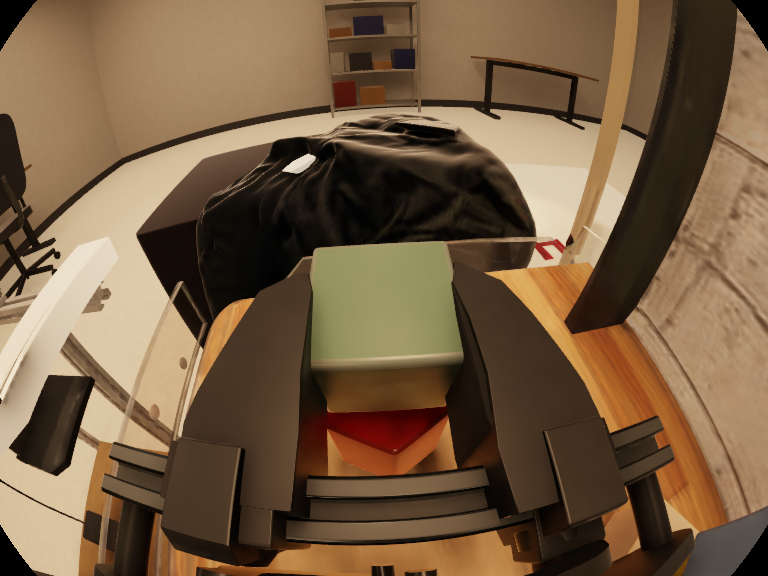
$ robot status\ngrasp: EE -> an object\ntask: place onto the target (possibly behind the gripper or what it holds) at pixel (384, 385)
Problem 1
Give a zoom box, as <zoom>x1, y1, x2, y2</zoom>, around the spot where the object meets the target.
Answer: <zoom>210, 220, 540, 550</zoom>
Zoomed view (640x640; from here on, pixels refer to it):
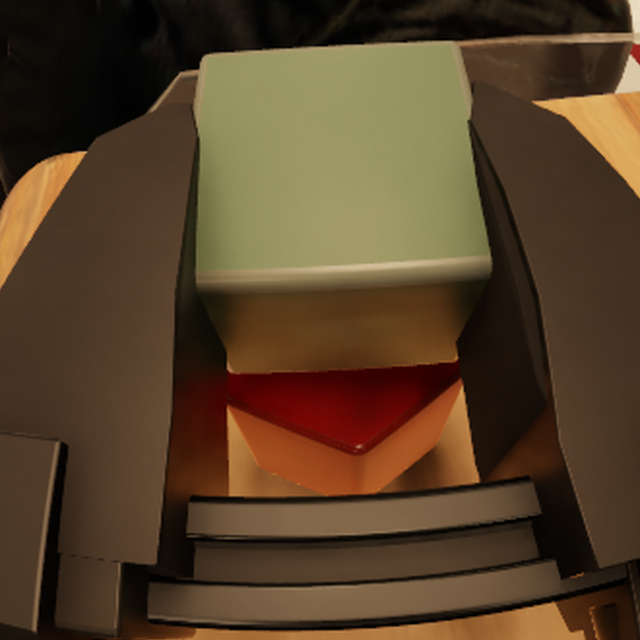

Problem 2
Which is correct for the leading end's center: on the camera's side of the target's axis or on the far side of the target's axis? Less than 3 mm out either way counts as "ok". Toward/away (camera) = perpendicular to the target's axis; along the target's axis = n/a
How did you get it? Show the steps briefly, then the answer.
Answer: Leading end at (338, 269), target at (338, 321)
Gap along the axis ≈ 13.6 mm
Pushed straight on, it lands at (341, 319)
Its miss has a component of 1.9 px away from the camera
Scale that way ≈ 5.58 px/mm
Offset = 1.9 / 5.58 = 0.3 mm
So: ok

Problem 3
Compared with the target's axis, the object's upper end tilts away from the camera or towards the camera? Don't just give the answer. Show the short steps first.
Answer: If it were straight, the object would be seen about 35° from end-on
It's seen about 25° from end-on
Its upper end leans 35 - 25 = 10° towards the camera, so its leading end points away from the camera
So: towards

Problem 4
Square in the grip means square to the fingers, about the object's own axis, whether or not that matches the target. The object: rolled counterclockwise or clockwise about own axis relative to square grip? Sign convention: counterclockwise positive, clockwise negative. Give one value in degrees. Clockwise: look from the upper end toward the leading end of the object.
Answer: 0
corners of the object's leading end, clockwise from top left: (235, 186), (433, 175), (461, 363), (226, 375)
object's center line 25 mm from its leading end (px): (331, 163)
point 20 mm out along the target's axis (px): (332, 244)
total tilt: 9°
